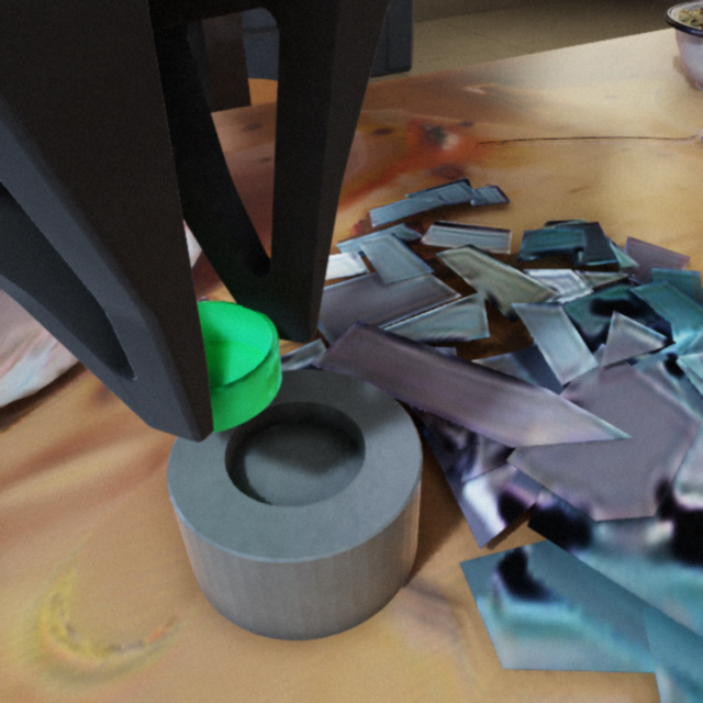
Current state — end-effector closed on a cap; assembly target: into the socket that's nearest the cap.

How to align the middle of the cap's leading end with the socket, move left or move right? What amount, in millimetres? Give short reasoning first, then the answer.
Lower end at (209,386), socket at (295,449)
Gap along the axis ≈ 20.0 mm
Pushed straight in, it lands at (224,453)
Its miss has a component of 70.9 px left
Scale that way ≈ 4.57 px/mm
Offset = 70.9 / 4.57 = 15.5 mm
Answer: 15.5 mm right

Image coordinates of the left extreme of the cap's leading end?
(134,398)

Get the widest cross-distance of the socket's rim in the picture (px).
142

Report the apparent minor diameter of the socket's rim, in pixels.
104

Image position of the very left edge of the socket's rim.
(224,463)

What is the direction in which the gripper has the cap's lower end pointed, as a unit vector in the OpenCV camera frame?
[0.03, 0.78, 0.62]

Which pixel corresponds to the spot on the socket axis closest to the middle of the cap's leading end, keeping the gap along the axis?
(287,382)
